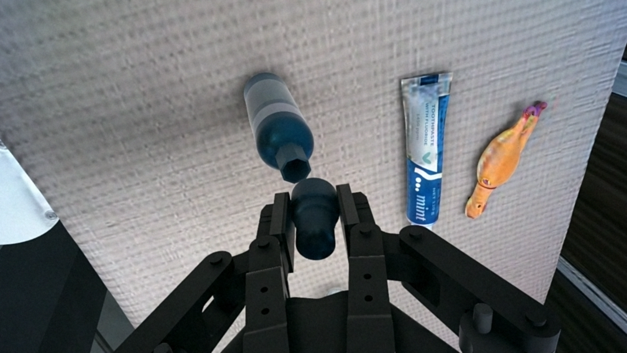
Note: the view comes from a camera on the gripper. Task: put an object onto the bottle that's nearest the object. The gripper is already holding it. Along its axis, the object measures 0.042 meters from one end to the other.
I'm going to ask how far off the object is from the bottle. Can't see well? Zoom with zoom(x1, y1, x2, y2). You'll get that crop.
zoom(220, 100, 390, 270)
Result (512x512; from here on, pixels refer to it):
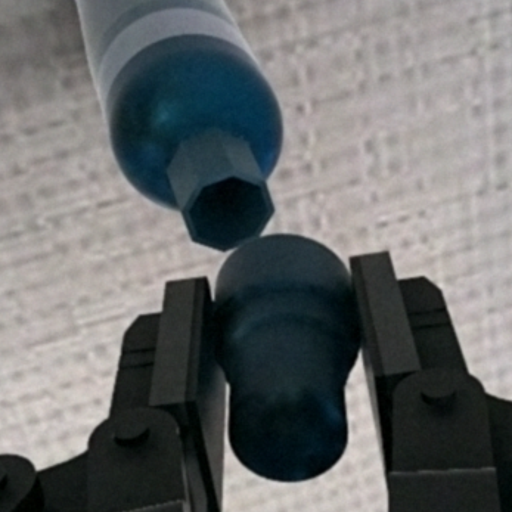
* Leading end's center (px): (284, 291)
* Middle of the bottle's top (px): (228, 211)
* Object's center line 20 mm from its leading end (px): (289, 355)
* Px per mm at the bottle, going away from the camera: 4.2
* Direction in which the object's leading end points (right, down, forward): [-0.04, -0.46, 0.89]
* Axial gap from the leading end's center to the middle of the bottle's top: 29.1 mm
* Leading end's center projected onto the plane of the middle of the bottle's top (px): (248, 207)
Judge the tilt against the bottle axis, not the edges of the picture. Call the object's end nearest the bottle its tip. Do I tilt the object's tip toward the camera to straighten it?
Yes.
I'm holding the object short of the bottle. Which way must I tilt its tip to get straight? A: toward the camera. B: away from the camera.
A
